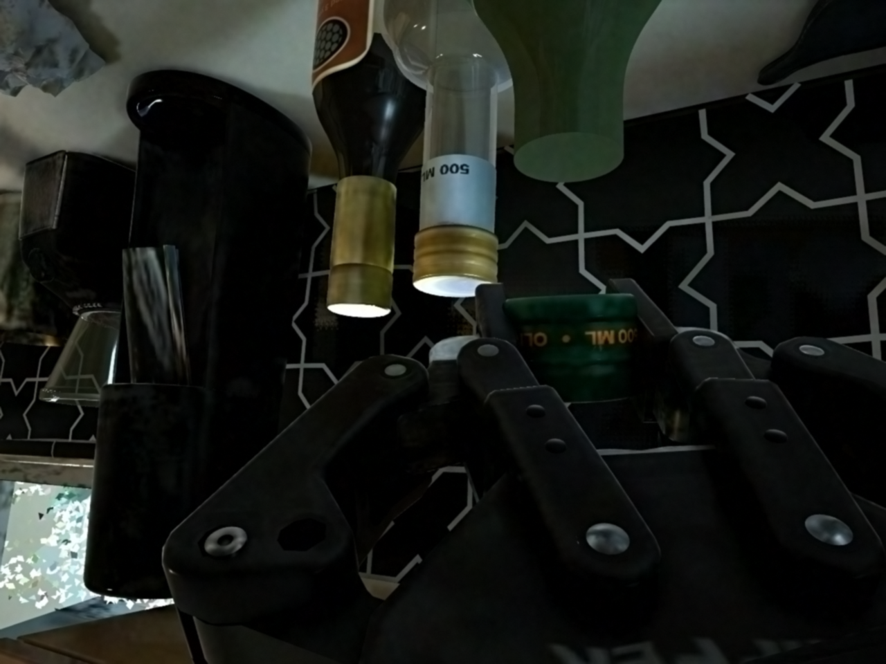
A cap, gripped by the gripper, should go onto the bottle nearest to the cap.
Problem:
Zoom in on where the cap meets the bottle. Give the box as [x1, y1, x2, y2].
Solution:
[360, 10, 780, 430]
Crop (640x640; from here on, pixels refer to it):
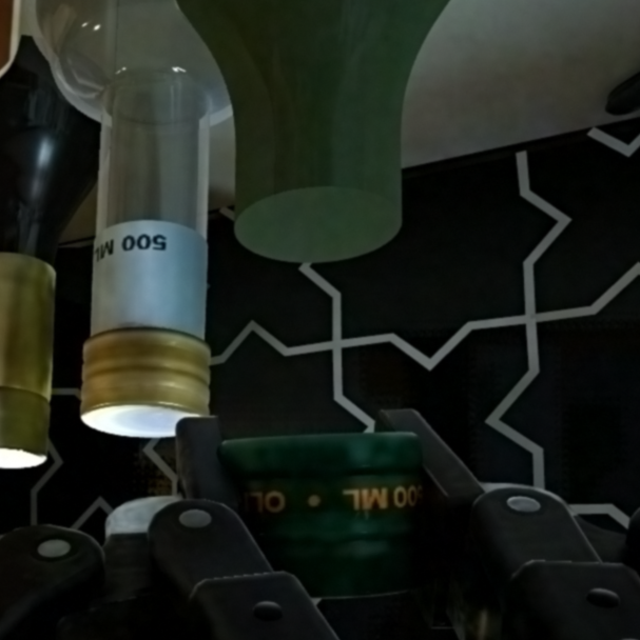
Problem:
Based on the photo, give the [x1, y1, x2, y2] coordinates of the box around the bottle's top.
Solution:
[233, 186, 402, 263]
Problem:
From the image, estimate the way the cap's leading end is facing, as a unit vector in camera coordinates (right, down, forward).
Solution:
[-0.04, -1.00, -0.02]
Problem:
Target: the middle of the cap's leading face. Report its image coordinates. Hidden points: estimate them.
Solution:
[317, 437]
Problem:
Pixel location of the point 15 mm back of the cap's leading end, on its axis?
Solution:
[320, 533]
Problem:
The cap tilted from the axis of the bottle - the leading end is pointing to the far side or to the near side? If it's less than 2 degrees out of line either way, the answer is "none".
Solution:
Near side
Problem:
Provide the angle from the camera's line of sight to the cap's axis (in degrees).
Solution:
89
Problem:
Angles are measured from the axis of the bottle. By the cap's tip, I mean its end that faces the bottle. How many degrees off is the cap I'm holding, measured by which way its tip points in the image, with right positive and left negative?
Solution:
-2°
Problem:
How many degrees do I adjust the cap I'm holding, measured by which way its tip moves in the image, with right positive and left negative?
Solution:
2°
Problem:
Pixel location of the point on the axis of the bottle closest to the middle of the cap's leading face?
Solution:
[316, 423]
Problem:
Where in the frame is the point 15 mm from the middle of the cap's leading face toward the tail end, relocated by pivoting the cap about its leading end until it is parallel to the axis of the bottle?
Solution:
[317, 532]
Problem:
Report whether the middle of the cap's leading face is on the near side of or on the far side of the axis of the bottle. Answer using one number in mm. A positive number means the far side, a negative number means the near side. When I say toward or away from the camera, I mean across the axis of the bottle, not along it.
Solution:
8
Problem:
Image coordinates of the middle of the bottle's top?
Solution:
[316, 227]
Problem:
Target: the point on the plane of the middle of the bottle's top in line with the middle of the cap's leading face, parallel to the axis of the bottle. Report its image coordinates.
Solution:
[317, 249]
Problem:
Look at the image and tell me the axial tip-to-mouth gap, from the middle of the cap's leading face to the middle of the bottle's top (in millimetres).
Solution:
31
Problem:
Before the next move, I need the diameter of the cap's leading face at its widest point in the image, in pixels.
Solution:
205
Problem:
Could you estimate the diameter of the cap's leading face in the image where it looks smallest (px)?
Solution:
6
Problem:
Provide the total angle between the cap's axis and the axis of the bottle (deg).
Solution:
13
